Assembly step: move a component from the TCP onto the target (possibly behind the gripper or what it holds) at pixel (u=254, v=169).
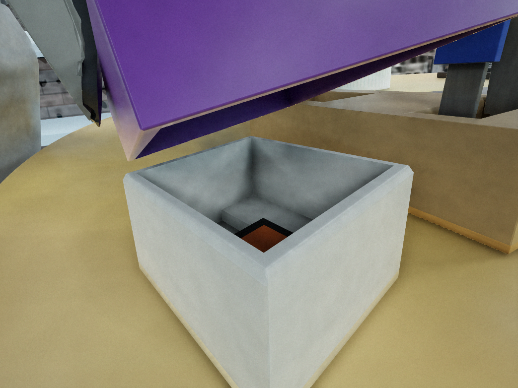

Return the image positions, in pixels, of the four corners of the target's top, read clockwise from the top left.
(122, 173), (250, 134), (413, 164), (266, 274)
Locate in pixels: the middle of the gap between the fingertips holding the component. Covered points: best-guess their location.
(255, 94)
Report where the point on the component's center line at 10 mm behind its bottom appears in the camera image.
(251, 71)
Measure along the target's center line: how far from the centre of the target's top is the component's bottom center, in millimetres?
18.0 mm
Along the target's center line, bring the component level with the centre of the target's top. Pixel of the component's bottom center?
(266, 179)
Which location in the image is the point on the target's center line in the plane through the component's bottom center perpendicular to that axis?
(252, 107)
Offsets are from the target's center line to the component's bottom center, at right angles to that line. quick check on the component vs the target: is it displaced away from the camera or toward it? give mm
toward the camera, 7.0 mm
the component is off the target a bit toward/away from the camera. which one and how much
toward, 7.0 mm
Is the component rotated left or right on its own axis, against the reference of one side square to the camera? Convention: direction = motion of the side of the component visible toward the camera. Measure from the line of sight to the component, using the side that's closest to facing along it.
right
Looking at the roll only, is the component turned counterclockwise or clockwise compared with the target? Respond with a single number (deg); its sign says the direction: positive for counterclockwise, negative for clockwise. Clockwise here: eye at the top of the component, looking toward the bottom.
-15.7
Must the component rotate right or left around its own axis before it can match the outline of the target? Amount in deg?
15.7° right
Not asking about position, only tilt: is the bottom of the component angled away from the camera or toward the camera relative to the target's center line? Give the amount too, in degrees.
12.3° toward
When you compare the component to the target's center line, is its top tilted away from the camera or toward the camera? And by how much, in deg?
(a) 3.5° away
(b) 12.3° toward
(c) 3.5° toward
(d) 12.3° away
d
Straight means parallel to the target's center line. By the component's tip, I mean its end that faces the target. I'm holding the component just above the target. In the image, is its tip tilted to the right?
Yes
